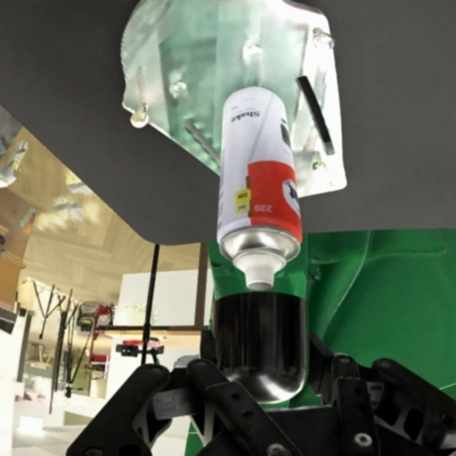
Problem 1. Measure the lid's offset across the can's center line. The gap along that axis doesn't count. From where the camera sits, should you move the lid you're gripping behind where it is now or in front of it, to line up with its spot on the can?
Behind
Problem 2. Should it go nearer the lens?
No
